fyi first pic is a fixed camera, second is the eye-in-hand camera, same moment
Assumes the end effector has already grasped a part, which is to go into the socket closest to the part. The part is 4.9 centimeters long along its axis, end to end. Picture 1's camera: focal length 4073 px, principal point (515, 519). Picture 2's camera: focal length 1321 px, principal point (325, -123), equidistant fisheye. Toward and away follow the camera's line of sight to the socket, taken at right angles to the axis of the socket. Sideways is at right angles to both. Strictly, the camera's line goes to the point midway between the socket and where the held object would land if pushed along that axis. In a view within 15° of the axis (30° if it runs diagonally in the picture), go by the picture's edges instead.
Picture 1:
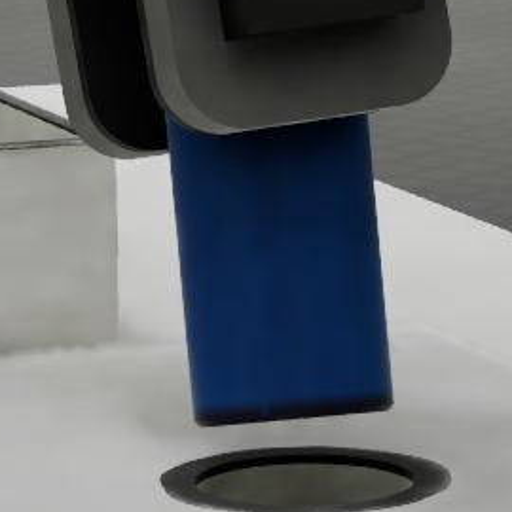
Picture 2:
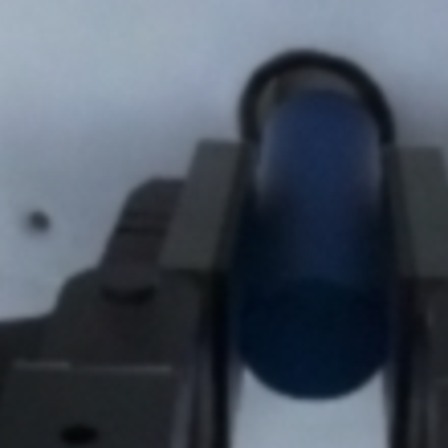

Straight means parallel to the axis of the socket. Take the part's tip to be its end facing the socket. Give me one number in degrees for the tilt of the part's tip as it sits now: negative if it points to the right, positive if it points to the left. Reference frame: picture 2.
+12°

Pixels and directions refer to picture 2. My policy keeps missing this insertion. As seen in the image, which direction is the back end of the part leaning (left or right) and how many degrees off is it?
Right, 12 degrees

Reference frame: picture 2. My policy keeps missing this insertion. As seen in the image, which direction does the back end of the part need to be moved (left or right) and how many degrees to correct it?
Left, 12 degrees

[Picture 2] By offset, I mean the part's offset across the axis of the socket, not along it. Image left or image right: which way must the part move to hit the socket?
Image left

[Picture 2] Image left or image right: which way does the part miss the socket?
Image right

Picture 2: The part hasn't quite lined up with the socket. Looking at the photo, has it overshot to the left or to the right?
It has overshot to the right.
